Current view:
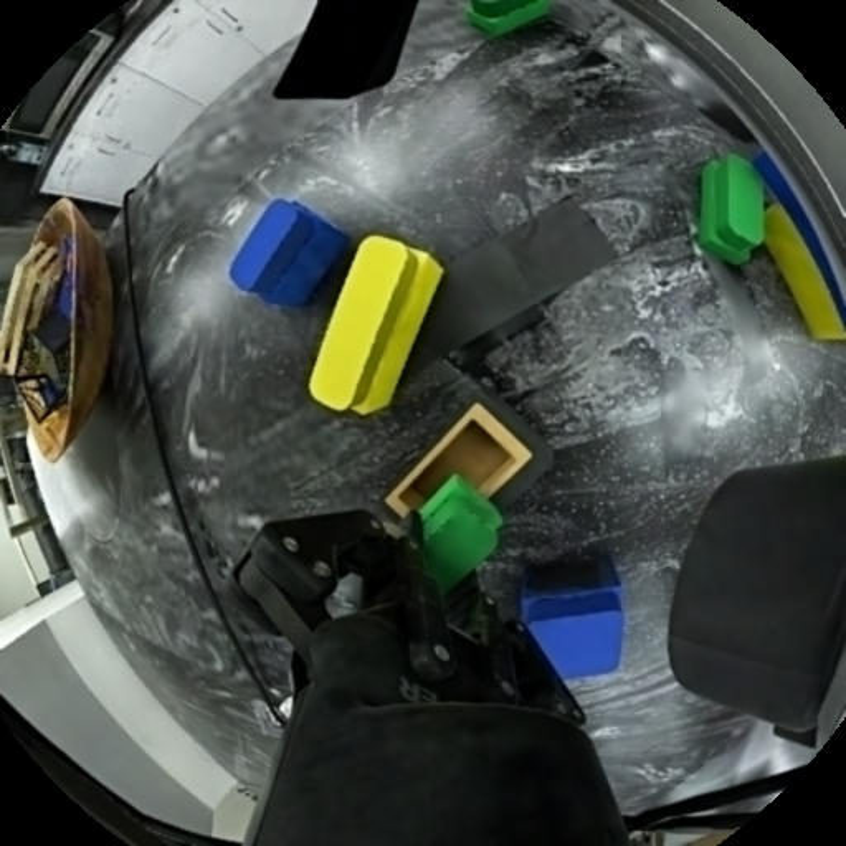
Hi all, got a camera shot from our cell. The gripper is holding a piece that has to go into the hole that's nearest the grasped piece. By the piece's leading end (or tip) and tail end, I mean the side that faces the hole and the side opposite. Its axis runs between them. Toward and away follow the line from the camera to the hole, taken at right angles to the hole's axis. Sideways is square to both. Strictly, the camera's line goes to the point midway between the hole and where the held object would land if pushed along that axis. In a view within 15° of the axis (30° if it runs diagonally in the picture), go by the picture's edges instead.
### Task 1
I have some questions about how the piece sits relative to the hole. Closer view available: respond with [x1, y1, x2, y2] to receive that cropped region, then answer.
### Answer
[280, 390, 600, 710]
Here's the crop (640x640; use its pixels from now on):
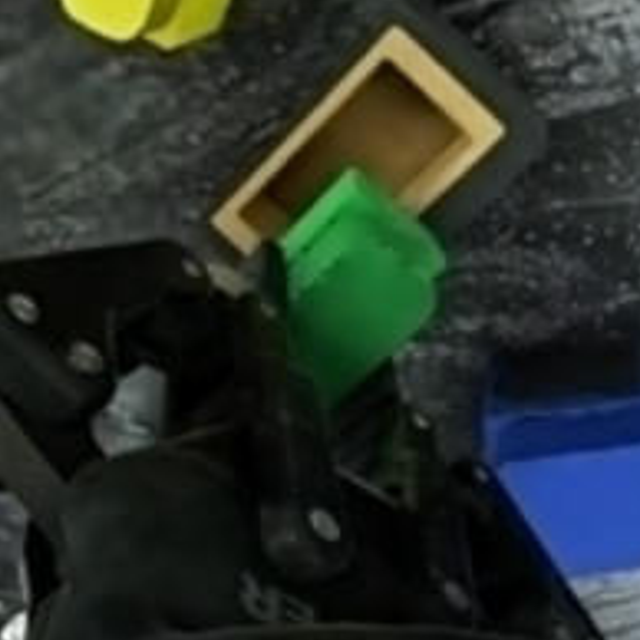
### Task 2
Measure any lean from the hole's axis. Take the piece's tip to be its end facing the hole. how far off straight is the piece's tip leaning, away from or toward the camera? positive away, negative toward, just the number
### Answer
+8°
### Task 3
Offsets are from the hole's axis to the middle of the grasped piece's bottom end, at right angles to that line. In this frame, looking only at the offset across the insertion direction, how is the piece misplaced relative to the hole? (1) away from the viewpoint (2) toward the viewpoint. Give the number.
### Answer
1
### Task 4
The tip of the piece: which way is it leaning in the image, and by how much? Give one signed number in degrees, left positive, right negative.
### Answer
13°
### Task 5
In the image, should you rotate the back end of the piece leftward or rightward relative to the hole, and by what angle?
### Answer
Leftward, 13°
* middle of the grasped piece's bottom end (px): (315, 282)
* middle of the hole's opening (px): (349, 180)
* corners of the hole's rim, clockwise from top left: (386, 55), (475, 140), (316, 288), (235, 213)
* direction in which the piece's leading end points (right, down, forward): [0.01, -0.16, 0.99]
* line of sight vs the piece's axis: 26°
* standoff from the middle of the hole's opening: 9 mm
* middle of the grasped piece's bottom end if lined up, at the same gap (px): (342, 191)
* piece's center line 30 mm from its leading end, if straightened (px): (285, 339)
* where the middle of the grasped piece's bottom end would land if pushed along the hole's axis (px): (323, 268)
